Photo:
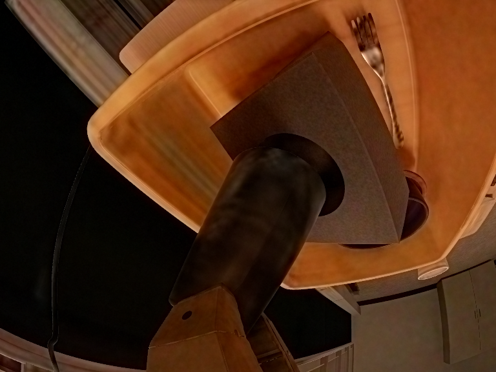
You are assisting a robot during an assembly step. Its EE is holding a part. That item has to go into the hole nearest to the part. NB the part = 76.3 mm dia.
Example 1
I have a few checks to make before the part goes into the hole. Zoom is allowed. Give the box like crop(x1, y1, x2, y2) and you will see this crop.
crop(130, 72, 430, 372)
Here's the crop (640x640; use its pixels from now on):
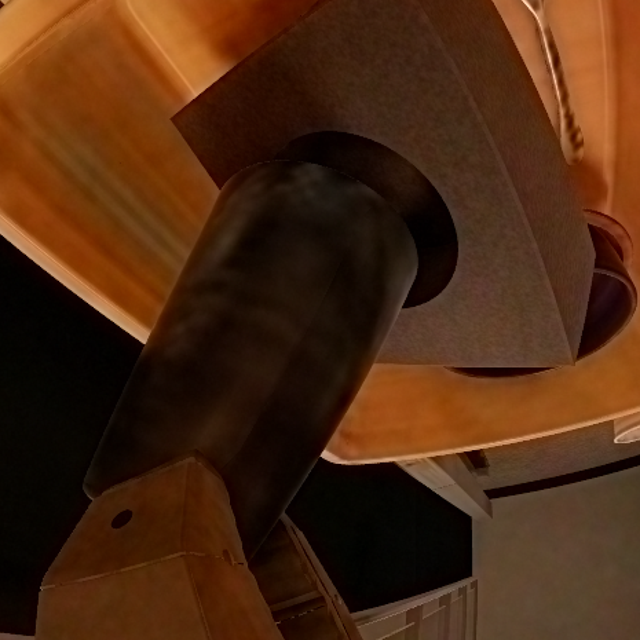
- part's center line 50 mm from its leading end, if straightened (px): (223, 344)
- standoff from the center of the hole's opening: 10.4 mm
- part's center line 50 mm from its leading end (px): (253, 364)
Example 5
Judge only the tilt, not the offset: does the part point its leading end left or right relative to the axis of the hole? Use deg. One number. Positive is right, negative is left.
-13
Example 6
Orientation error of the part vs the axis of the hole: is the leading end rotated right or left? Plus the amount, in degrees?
left, 13 degrees
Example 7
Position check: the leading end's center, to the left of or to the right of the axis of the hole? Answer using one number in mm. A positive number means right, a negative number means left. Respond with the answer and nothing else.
-7.6
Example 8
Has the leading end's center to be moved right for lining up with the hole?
yes
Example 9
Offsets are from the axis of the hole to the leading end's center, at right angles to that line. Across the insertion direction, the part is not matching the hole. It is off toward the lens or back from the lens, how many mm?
Back from the lens, 8.9 mm.
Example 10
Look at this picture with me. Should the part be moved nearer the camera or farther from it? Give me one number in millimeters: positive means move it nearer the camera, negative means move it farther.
+8.9 mm
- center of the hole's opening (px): (353, 229)
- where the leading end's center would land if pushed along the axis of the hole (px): (327, 227)
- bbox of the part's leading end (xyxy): [217, 159, 417, 309]
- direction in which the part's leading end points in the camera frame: [0.42, -0.71, 0.56]
